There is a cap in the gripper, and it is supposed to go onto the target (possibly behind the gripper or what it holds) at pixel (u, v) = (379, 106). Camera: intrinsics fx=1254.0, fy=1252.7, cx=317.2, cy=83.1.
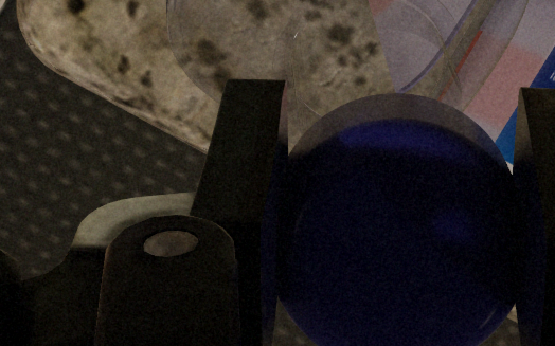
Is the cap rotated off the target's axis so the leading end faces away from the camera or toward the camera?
Away
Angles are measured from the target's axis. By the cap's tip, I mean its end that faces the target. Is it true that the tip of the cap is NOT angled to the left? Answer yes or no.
yes
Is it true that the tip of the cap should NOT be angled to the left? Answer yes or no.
no
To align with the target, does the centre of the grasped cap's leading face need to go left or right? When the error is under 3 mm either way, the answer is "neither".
neither
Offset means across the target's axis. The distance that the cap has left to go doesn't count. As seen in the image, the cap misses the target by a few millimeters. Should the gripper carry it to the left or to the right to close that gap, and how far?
To the right, 1.5 mm
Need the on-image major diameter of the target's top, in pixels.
166 px
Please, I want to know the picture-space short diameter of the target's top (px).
148 px
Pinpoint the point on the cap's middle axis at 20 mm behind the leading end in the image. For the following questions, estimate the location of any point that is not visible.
[397, 257]
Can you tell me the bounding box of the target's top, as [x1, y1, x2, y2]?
[296, 29, 462, 179]
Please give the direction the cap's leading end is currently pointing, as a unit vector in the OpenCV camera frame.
[0.04, -0.16, 0.99]
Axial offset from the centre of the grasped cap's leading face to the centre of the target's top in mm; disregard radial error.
31.5 mm
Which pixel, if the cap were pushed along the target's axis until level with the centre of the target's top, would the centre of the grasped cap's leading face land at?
[369, 107]
